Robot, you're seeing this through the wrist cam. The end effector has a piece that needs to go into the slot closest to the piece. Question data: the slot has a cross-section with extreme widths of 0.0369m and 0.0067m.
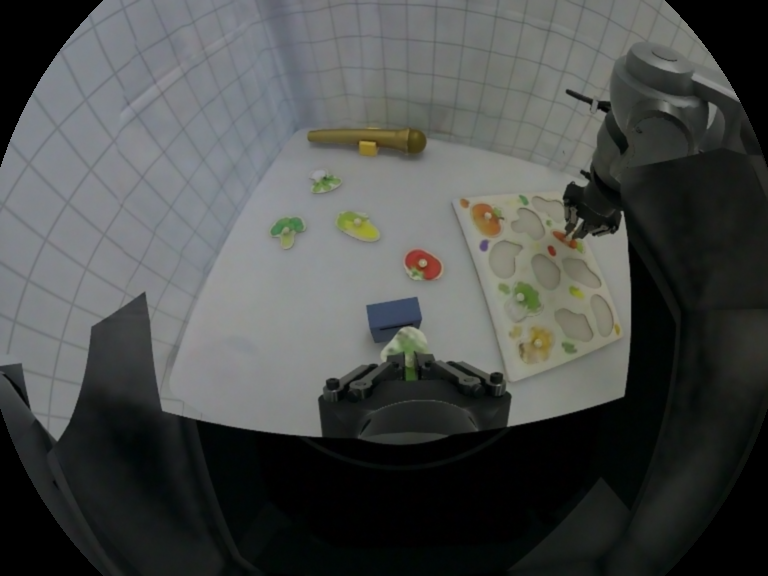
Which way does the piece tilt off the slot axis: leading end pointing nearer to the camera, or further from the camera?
further

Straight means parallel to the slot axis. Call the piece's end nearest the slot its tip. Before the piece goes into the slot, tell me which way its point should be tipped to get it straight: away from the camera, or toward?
Toward

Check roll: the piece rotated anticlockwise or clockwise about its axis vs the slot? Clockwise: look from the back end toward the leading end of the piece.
anticlockwise

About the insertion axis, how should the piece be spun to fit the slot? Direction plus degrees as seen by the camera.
CW 8°

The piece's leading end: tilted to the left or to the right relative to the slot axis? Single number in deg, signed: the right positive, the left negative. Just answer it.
4

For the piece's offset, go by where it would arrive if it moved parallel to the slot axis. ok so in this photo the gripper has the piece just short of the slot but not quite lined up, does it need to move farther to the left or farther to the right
farther to the left

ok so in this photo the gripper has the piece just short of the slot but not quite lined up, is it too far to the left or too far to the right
too far to the right

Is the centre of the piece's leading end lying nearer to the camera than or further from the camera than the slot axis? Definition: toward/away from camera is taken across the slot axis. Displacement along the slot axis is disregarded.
nearer

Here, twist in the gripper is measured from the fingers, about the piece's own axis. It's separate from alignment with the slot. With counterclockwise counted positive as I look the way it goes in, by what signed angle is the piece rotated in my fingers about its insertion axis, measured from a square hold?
8°

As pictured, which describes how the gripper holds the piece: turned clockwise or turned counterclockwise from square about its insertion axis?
It's held turned counterclockwise from square.

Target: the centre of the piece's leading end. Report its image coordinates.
[406, 327]

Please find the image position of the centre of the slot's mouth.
[396, 326]

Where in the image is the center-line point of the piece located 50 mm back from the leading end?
[411, 374]

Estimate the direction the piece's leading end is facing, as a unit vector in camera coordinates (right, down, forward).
[-0.04, -0.72, 0.70]

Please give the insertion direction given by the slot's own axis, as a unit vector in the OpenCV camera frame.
[-0.16, -0.91, 0.39]

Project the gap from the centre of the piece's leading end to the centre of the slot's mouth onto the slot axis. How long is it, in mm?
10.6 mm

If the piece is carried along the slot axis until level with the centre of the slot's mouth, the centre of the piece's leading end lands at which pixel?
[404, 317]
